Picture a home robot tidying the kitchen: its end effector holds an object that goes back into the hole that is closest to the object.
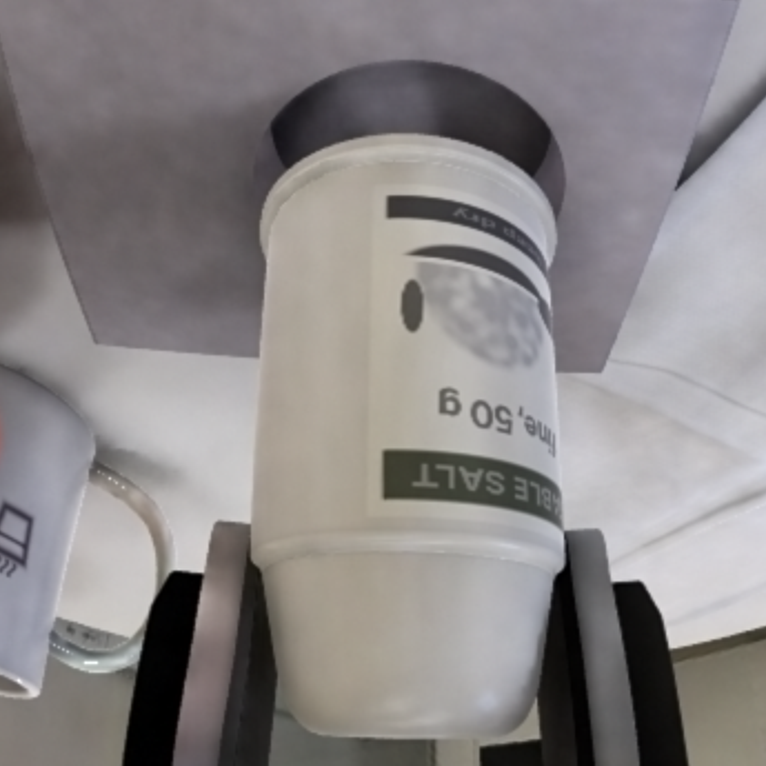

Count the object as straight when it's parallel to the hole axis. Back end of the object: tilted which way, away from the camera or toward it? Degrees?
Away from the camera, 8°
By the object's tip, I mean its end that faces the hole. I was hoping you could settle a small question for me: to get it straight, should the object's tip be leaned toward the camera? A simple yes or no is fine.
No
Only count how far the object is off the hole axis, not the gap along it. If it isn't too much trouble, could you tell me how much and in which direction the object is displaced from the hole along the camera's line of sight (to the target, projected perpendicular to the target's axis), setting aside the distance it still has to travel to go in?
3.1 mm away from the camera
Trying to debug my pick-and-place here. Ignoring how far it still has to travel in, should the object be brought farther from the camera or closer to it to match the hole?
Closer
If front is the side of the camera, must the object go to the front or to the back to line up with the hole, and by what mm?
To the front, 3.1 mm.
